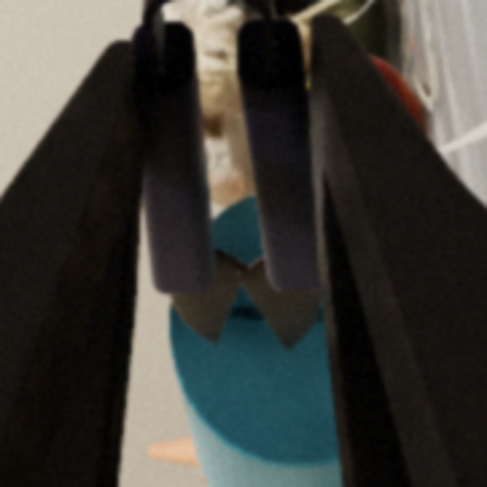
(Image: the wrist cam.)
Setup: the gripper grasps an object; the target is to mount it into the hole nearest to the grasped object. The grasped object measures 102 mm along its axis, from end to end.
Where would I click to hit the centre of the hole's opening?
(291, 313)

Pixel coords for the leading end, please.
(251, 348)

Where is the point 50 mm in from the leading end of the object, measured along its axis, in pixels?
(234, 207)

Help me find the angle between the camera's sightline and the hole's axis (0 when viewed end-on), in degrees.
19°

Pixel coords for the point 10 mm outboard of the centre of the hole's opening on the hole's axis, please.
(290, 289)

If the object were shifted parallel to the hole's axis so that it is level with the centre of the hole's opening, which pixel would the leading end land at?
(252, 355)

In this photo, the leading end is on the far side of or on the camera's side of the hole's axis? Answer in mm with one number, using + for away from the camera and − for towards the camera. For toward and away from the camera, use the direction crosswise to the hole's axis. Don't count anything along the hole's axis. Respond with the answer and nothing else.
-5.4

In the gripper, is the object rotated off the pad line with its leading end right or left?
Right

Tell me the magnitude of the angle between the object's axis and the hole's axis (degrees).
0°

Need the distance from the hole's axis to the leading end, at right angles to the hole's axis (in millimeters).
8.7 mm
